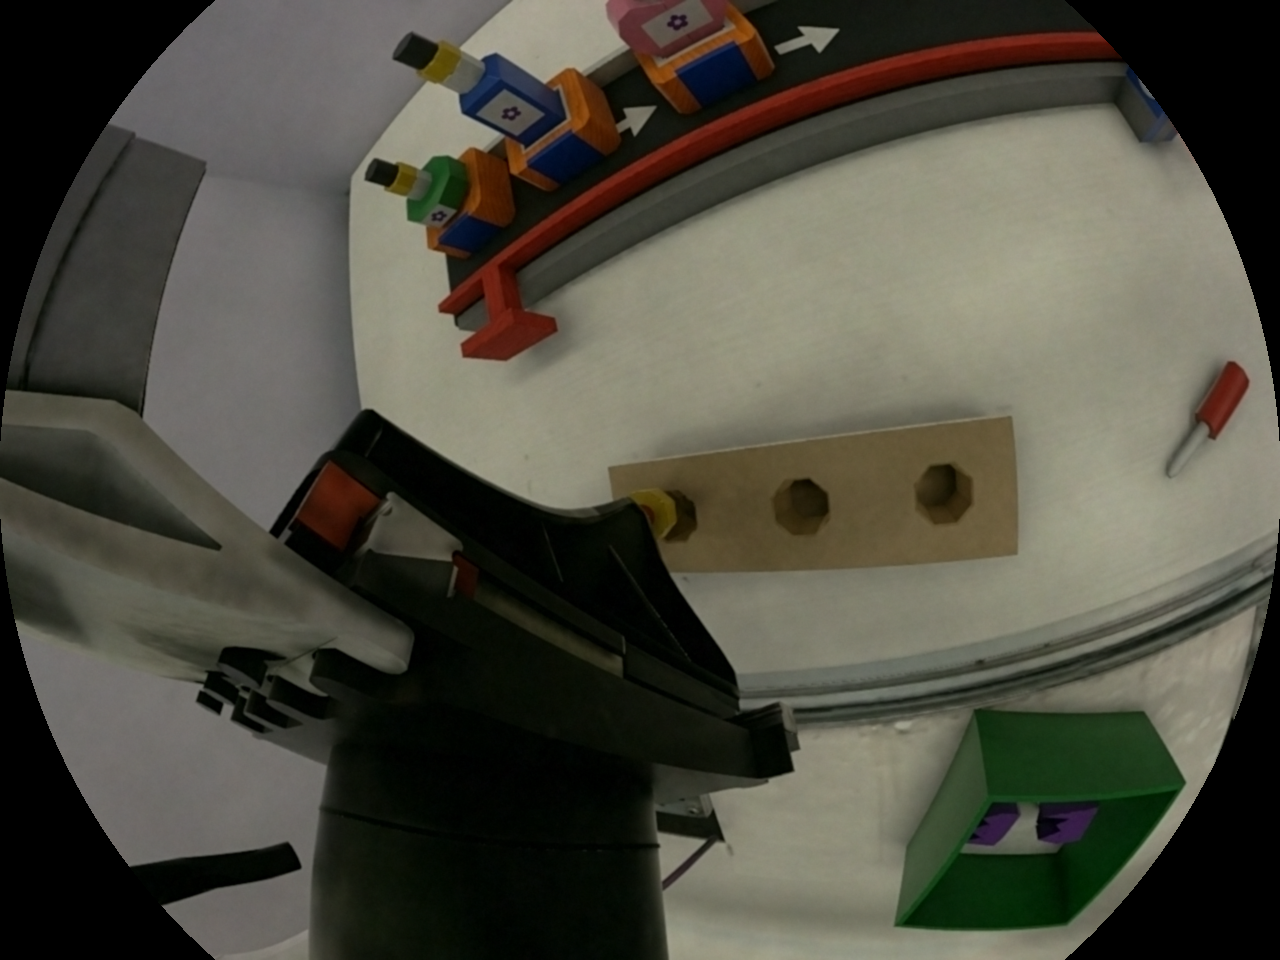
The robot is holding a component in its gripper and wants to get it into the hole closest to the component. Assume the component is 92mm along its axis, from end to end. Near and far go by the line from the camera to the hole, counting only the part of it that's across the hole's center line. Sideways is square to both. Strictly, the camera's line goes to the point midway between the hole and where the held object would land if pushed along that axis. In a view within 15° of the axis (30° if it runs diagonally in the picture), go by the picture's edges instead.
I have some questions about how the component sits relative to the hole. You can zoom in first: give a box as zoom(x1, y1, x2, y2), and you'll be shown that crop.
zoom(600, 440, 720, 560)
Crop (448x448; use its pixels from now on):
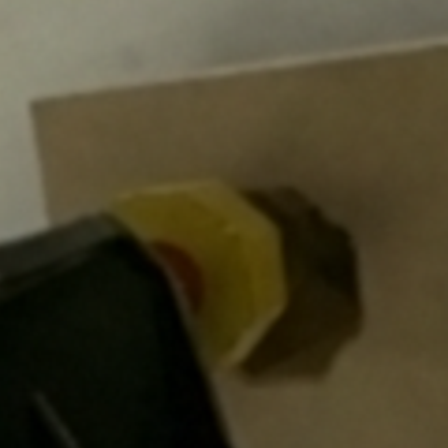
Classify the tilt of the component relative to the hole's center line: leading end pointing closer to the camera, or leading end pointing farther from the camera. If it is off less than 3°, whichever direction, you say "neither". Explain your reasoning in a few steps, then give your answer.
If it were straight, the component would be seen about 30° from end-on
It's seen about 19° from end-on
Its back end leans 30 - 19 = 11° closer to the camera, so its leading end points farther from the camera
So: Farther
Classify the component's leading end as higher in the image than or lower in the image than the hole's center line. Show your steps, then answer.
Leading end at (241, 254), hole at (269, 288)
Gap along the axis ≈ 4.0 mm
Pushed straight in, it lands at (255, 248)
Its miss has a component of 42.1 px up in the image
Scale that way ≈ 7.78 px/mm
Offset = 42.1 / 7.78 = 5.4 mm
So: Higher
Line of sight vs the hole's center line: 29°
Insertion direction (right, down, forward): [0.51, -0.13, 0.85]
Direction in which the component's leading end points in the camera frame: [0.35, -0.07, 0.93]
